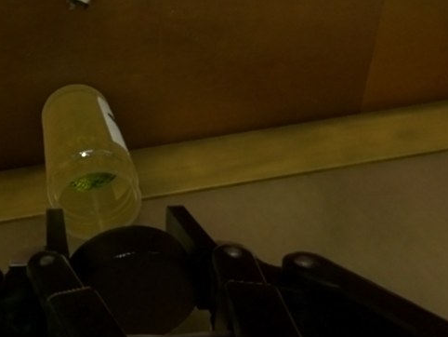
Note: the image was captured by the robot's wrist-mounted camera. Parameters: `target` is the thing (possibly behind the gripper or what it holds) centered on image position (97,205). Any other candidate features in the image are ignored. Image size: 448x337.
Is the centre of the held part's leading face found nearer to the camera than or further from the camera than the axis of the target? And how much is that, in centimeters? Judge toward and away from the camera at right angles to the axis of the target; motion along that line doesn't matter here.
Further, 0.3 cm
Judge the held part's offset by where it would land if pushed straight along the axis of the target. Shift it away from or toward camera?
Toward
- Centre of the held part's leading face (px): [126, 272]
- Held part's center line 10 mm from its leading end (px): [133, 297]
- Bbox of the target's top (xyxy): [52, 168, 141, 239]
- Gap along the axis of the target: 3.4 cm
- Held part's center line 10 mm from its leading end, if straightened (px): [132, 297]
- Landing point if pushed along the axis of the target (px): [108, 208]
